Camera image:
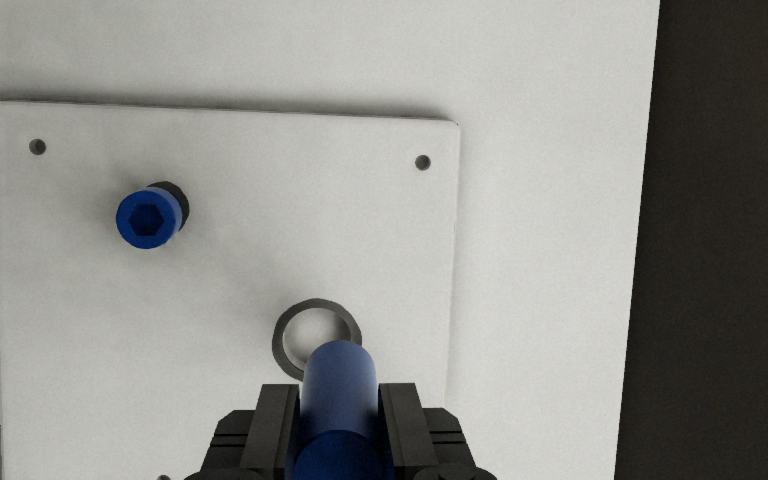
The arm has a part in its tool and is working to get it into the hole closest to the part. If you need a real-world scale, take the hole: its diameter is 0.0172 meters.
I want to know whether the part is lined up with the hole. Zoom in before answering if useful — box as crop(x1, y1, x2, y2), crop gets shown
crop(190, 220, 450, 480)
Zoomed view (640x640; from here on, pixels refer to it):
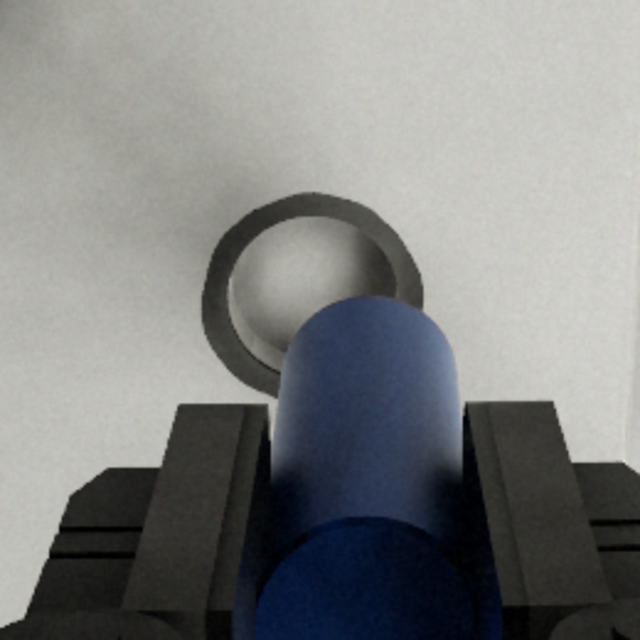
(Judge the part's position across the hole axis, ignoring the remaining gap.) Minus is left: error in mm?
6 mm
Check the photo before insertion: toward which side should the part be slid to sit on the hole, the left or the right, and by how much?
The left, 6 mm
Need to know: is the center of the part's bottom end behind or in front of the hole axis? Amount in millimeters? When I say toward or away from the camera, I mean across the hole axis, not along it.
behind, 2 mm
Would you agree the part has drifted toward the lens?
No
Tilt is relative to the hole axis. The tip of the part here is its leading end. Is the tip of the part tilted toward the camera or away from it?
toward
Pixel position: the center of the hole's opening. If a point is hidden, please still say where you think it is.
(313, 299)
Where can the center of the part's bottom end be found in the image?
(369, 377)
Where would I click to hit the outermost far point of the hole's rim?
(309, 381)
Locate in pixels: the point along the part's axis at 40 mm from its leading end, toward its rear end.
(366, 570)
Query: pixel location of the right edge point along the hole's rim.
(399, 302)
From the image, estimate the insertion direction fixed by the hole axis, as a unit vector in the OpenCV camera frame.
[-0.05, -0.17, 0.98]
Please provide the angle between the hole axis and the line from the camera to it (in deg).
17°
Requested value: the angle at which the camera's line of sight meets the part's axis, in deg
21°
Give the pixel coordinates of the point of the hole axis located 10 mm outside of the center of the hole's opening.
(310, 329)
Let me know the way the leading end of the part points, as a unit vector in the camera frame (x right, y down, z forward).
[-0.04, -0.20, 0.98]
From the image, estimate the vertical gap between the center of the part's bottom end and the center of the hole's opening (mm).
16 mm
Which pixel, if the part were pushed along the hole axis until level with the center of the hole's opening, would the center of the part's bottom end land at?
(369, 324)
